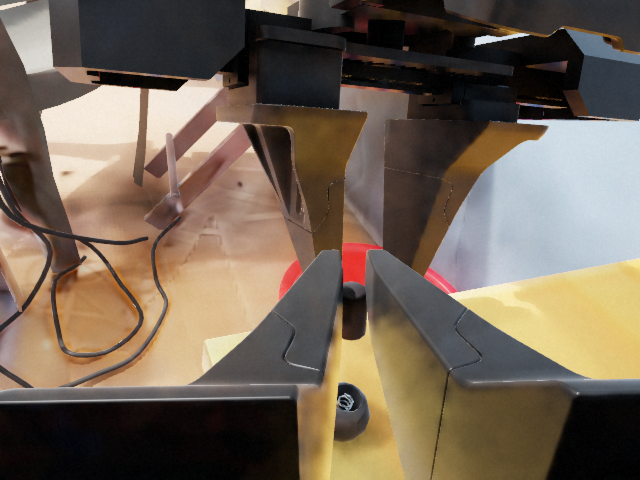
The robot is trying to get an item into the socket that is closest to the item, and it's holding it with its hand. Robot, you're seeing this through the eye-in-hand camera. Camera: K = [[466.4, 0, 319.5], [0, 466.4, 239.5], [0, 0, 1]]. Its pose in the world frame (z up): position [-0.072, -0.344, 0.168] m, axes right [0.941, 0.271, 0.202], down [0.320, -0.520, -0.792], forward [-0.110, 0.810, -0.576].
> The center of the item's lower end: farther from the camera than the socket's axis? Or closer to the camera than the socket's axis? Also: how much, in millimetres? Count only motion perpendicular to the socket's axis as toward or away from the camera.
9 mm closer
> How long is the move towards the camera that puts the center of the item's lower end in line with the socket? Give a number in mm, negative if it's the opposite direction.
-9
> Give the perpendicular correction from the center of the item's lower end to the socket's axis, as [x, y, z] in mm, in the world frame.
[5.9, 8.5, 0.0]
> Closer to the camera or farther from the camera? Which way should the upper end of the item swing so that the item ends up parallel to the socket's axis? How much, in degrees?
4° closer
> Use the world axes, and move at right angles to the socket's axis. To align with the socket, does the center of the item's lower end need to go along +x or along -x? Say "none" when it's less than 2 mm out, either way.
+x
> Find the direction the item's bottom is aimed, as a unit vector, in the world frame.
[0.23, -0.07, -0.97]
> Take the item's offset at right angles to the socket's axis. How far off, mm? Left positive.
5 mm
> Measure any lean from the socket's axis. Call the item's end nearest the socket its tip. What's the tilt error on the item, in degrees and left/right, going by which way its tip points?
14° right
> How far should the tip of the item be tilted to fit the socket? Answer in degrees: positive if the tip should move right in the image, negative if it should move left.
-14°
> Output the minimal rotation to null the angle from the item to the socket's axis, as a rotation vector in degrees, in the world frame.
[4, 13, 0]
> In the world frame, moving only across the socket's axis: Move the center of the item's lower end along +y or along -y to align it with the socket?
+y
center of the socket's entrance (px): [347, 397]
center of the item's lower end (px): [350, 331]
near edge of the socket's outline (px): [343, 409]
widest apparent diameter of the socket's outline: 30 px
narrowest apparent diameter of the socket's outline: 24 px
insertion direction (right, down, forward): [-0.20, 0.79, 0.58]
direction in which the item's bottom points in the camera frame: [0.00, 0.88, 0.47]
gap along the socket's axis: 36 mm
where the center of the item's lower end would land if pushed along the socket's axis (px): [321, 413]
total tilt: 14°
